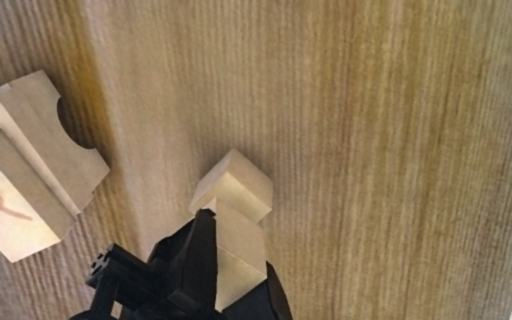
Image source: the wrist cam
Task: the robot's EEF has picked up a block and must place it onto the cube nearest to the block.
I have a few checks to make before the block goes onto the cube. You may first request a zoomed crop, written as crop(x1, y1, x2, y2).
crop(140, 120, 310, 290)
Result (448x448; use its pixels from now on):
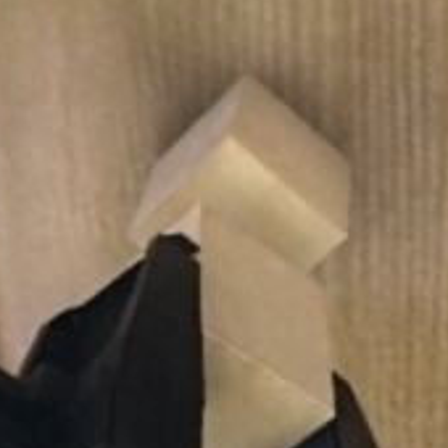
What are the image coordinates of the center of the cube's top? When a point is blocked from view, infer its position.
(236, 237)
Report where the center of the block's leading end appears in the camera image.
(209, 291)
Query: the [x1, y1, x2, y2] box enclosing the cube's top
[123, 135, 350, 330]
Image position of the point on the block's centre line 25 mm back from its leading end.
(206, 399)
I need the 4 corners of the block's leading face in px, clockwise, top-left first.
(92, 297), (200, 198), (324, 284), (216, 373)
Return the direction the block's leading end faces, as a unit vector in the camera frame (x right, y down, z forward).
[-0.06, -0.53, 0.85]
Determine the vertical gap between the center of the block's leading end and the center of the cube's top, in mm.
12 mm
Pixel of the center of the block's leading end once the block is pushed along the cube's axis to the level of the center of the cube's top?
(217, 252)
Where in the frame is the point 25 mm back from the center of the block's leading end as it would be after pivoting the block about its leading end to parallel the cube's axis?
(187, 384)
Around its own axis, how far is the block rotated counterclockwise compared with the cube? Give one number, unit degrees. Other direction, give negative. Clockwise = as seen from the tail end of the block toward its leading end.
-1
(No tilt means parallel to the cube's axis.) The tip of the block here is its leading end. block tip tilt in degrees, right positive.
-8
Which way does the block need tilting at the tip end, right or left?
Right
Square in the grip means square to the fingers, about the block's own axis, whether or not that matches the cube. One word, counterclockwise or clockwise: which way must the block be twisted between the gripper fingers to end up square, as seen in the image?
clockwise
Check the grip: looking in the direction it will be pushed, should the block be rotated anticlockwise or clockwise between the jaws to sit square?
It should be rotated clockwise between the jaws.
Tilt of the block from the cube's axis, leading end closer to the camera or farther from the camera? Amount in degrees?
Closer, 6°
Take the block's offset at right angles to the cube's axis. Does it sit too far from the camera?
Yes.
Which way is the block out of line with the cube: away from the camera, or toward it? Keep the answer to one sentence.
It is out of line away from the camera.
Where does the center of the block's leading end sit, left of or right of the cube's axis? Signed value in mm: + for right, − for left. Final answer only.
-3
